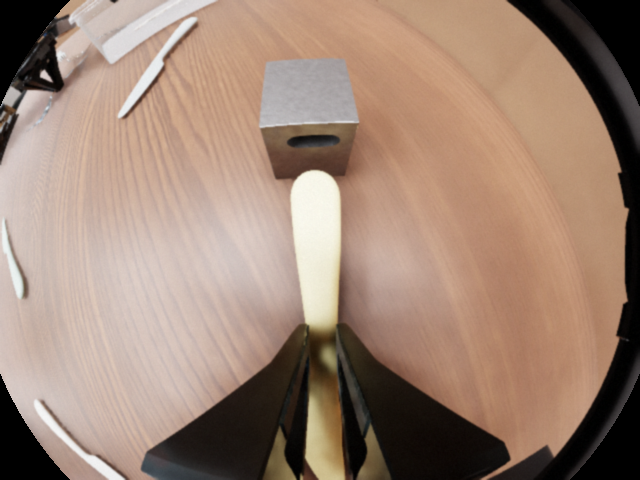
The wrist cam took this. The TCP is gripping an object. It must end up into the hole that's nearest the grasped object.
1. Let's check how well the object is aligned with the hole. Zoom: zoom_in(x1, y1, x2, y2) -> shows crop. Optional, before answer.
zoom_in(140, 90, 430, 380)
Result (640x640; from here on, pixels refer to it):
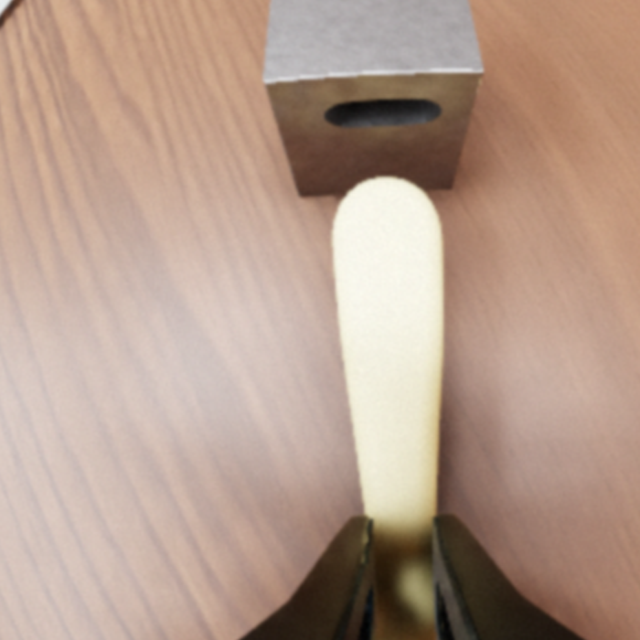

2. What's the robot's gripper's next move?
Swing the object's back end 3° towards the camera, pivoting on its leading end. Move the object 0.8 mm right and 12.9 mm towards the camera. Then guide it straight in.
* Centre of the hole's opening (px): (383, 113)
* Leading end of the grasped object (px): (384, 179)
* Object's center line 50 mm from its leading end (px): (397, 419)
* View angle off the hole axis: 54°
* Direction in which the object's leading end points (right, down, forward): [-0.06, -0.98, 0.16]
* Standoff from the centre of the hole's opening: 8.2 mm
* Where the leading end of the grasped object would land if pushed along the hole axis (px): (381, 147)
